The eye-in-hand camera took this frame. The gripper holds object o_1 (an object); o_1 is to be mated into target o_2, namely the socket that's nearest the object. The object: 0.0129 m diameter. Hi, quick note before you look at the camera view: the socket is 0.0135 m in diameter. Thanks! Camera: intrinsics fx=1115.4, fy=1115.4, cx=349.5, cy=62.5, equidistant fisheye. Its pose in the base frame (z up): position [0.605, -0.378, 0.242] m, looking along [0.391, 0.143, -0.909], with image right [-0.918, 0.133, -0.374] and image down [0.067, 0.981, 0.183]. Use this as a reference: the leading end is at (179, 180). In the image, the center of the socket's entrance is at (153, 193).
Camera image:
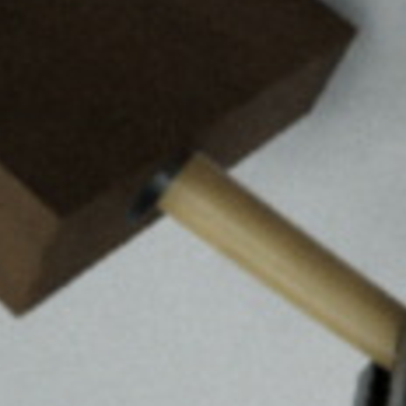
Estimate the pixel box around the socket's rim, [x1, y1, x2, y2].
[128, 164, 177, 221]

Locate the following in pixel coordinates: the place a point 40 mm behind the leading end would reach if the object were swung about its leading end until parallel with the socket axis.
(347, 319)

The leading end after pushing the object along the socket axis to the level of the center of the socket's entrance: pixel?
(169, 172)

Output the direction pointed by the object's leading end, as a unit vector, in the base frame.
[0.74, -0.67, 0.13]

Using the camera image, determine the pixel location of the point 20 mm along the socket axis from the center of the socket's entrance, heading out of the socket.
(234, 262)

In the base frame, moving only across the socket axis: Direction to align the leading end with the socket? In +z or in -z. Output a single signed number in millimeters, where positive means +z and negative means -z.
2.1

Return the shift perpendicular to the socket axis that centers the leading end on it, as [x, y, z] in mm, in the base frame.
[3.0, 3.4, 2.1]

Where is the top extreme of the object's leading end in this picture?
(200, 152)

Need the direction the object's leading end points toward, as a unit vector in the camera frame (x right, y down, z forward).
[-0.81, -0.58, 0.08]

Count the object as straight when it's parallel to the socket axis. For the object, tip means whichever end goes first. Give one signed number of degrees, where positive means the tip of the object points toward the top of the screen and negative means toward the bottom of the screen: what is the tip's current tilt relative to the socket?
-3.5

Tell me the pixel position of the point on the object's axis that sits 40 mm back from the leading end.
(355, 308)

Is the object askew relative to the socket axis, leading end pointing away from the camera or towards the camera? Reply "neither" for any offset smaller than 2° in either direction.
Towards
